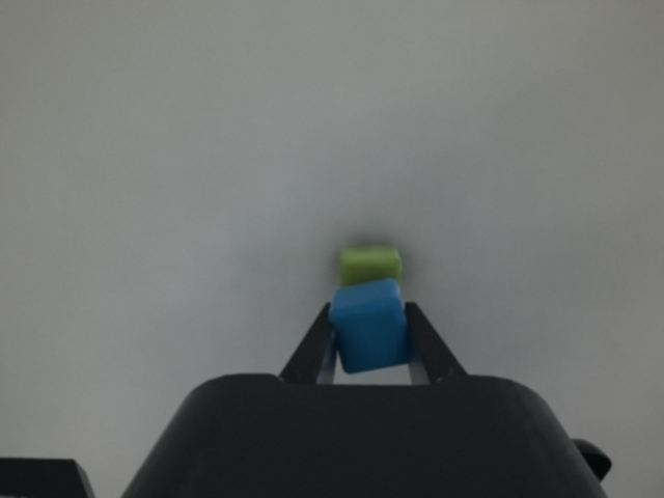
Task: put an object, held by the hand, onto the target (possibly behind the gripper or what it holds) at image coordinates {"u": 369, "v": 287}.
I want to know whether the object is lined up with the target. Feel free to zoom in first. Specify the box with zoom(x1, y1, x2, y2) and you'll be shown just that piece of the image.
zoom(300, 200, 440, 340)
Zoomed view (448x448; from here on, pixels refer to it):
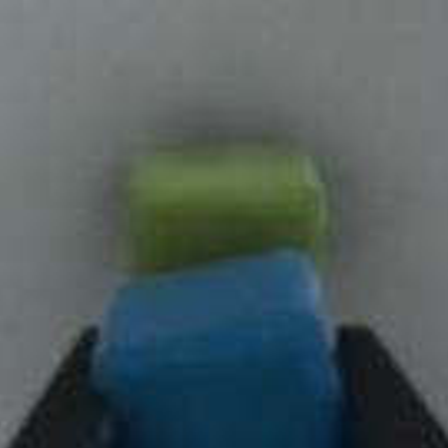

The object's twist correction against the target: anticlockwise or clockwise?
The twist correction is clockwise.

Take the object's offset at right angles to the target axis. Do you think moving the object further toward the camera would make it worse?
No

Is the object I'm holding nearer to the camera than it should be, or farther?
It's farther than it should be.

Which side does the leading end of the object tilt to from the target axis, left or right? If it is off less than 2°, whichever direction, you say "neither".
neither

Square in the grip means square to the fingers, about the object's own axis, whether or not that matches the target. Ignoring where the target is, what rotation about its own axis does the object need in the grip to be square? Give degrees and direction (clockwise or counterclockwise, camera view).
11.9° clockwise

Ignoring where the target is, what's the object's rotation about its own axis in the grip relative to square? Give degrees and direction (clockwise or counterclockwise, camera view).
11.9° counterclockwise

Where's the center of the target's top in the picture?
(224, 279)

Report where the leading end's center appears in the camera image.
(226, 353)

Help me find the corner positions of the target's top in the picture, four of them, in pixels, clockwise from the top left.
(132, 189), (322, 193), (314, 367), (130, 361)

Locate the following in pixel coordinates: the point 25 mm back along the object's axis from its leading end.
(228, 441)

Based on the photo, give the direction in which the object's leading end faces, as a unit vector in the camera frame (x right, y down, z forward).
[0.08, -0.24, 0.97]

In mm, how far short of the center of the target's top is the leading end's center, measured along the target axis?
10.6 mm

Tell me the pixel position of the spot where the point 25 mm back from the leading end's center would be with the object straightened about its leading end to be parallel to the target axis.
(230, 440)

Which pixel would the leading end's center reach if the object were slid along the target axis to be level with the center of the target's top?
(224, 323)
